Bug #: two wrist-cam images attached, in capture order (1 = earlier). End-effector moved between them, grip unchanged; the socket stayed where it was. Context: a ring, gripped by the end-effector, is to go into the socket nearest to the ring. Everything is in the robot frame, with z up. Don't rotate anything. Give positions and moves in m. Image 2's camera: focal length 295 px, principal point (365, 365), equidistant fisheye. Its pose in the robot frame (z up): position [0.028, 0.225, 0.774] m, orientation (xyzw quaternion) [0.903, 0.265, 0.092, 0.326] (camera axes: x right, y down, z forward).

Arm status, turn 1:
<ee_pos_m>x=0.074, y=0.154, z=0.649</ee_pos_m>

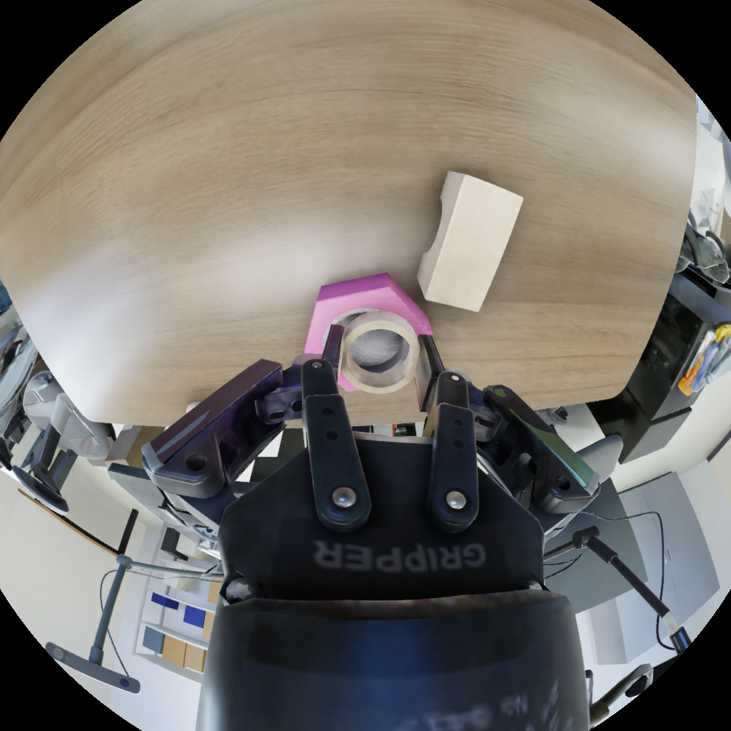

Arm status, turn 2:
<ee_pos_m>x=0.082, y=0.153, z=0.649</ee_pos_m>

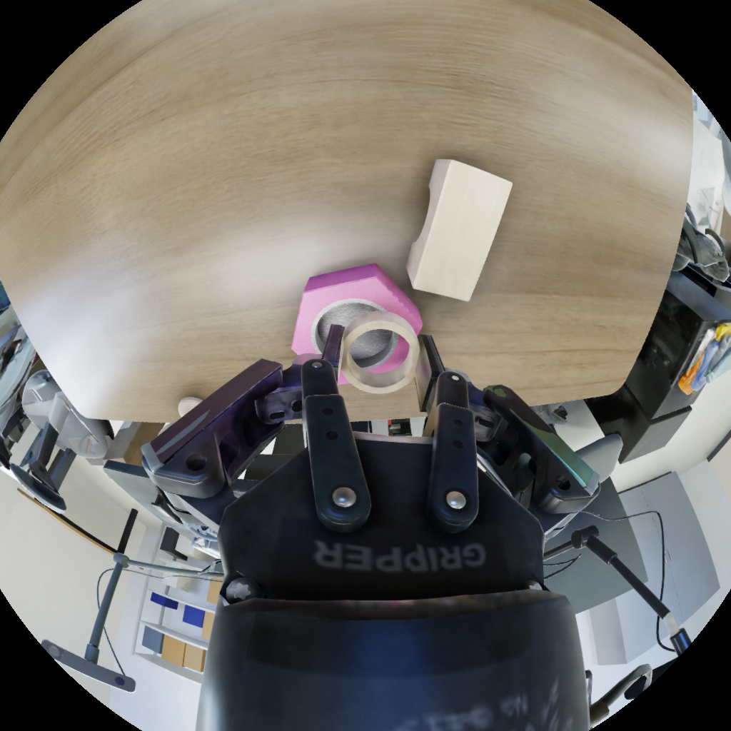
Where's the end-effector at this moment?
x=0.082, y=0.153, z=0.649
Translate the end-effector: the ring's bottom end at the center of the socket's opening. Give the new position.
x=0.070, y=0.148, z=0.644
